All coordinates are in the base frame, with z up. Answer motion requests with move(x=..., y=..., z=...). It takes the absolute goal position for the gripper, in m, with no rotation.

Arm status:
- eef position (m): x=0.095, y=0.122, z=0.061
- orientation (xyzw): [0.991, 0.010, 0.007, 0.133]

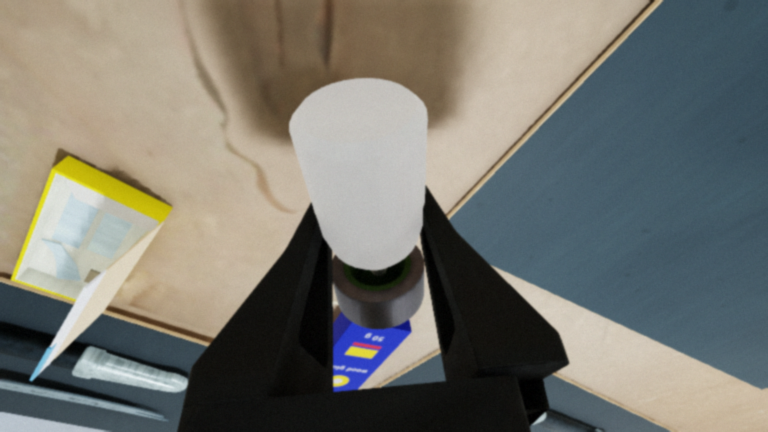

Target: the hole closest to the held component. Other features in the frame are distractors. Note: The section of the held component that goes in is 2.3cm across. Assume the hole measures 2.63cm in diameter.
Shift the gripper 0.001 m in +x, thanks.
move(x=0.096, y=0.122, z=0.061)
